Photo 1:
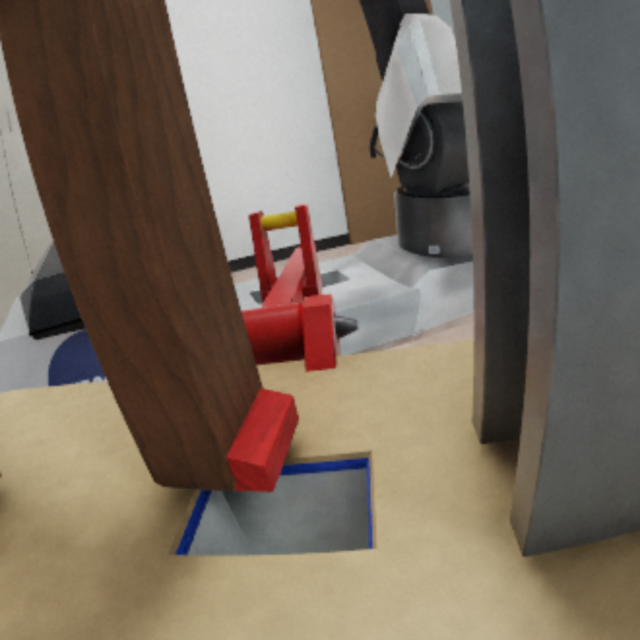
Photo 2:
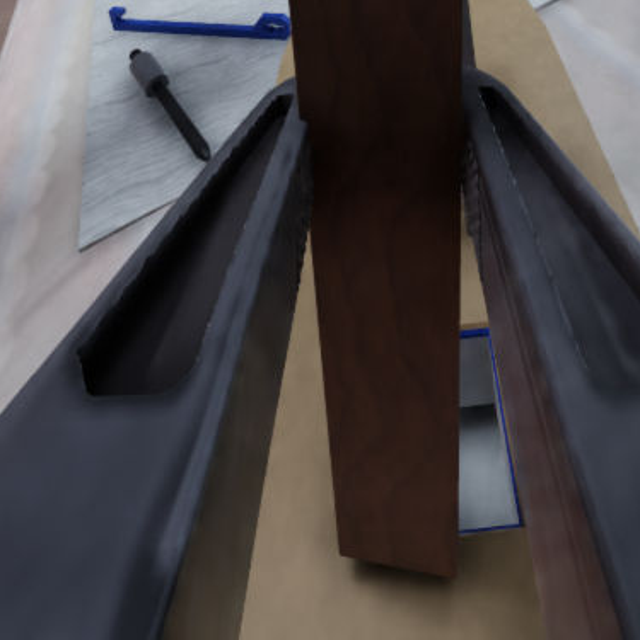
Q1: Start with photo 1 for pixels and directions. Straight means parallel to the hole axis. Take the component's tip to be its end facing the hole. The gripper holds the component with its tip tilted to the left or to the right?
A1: The tip is tilted to the right.
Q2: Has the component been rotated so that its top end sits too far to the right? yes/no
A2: no
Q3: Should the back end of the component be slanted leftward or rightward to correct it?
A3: It should be slanted rightward.
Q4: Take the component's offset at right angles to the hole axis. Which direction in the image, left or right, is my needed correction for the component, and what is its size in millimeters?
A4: Right, 5.4 mm
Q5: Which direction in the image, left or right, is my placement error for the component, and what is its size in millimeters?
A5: Left, 5.4 mm
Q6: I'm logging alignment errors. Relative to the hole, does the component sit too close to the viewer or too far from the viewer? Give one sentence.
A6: It sits too far from the viewer.
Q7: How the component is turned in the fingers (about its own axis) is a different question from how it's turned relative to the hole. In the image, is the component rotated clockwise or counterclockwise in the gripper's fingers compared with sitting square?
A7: clockwise
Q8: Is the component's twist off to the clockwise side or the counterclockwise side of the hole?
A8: clockwise
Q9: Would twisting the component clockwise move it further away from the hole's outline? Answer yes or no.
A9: Yes
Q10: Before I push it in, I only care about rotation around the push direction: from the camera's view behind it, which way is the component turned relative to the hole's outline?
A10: Clockwise
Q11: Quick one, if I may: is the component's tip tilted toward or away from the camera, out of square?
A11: Away
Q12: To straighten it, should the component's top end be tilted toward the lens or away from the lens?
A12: Away from the lens, 5 degrees.
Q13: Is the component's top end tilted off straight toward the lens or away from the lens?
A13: Toward the lens, 5 degrees.
